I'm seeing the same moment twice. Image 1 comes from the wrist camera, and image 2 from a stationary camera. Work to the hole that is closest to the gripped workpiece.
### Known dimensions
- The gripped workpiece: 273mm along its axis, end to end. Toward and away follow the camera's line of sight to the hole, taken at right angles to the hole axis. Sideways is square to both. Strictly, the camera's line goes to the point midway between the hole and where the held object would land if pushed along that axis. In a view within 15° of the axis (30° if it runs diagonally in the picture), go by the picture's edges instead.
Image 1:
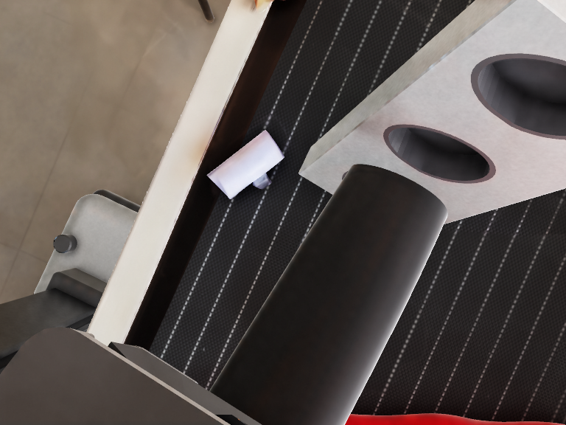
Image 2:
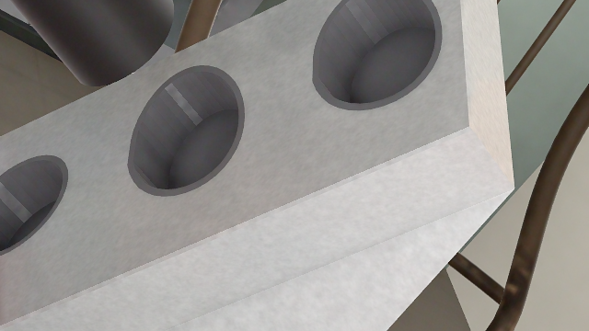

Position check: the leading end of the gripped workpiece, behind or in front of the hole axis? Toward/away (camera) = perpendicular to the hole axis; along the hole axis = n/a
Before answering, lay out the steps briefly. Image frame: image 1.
Image 1: leading end at (398, 191), hole at (436, 154)
Image 2: leading end at (127, 36), hole at (186, 128)
Let g be the gap along the axis, d the offset away from image 1's camera, and s the offset to the right in image 1
s ≈ -9.8 mm
In image 1 it looks 19.0 mm out along the axis: 0.82 g + 0.56 d + 0.02 s = 19.0
In image 2 it looks 3.7 mm across the axis (right is positive): -1.0 d - 0.03 s = 3.7
Solving: g = 25.7 mm, d = -3.4 mm
Answer: in front

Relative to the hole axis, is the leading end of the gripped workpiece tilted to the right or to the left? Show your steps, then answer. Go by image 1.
Leading end at (398, 191)
50 mm back along its center line: (342, 292)
If it were straight, that would be at (357, 300)
The difference has a component of 16.5 px to the left
At about 2.66 px/mm, that's 16.5 / 2.66 = 6.2 mm
Its rear end leans asin(6.2 / 50) = 7° that way, so its leading end points to the right
Answer: right
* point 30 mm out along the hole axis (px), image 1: (416, 211)
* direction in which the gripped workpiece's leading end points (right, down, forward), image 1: [0.52, -0.79, 0.33]
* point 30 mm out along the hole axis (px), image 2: (117, 47)
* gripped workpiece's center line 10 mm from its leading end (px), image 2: (102, 6)
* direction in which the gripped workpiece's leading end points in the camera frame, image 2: [0.56, 0.69, 0.46]
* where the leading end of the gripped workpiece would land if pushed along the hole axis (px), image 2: (184, 103)
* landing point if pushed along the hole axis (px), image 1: (416, 143)
